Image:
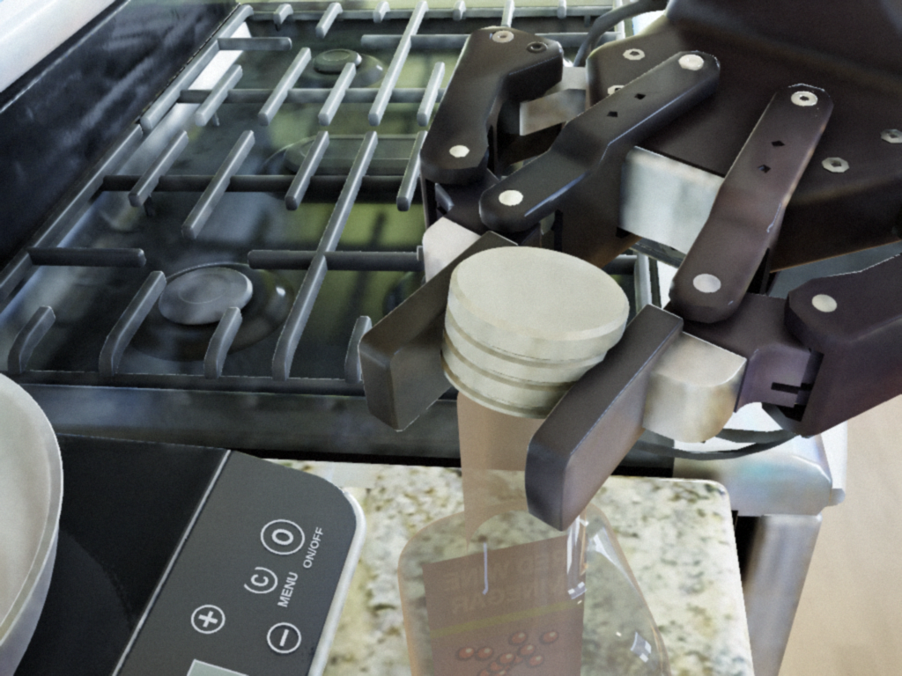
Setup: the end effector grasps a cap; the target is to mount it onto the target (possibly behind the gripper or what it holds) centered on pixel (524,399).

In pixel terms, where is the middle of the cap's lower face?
[524, 367]
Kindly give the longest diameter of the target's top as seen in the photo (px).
135
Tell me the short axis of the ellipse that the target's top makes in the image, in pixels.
90
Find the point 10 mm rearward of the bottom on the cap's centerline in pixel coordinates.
[534, 320]
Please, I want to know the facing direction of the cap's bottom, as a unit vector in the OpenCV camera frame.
[-0.12, 0.84, 0.53]
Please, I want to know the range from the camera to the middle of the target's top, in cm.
17.2 cm
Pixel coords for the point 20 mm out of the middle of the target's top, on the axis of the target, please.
[523, 312]
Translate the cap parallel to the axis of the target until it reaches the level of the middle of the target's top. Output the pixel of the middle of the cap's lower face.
[524, 397]
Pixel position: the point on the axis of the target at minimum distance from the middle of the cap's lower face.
[523, 369]
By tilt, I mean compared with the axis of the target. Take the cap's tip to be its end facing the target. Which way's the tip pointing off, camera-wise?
Toward the camera.
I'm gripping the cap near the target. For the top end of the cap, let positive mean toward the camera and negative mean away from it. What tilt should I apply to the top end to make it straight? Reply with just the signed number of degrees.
5.9
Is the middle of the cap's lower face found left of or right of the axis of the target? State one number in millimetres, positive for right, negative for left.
0.2
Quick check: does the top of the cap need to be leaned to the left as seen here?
Yes.
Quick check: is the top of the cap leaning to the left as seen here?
No.
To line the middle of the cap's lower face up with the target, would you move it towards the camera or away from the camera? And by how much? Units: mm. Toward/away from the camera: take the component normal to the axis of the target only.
0.7 mm towards
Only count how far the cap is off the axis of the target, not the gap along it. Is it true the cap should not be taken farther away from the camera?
Yes
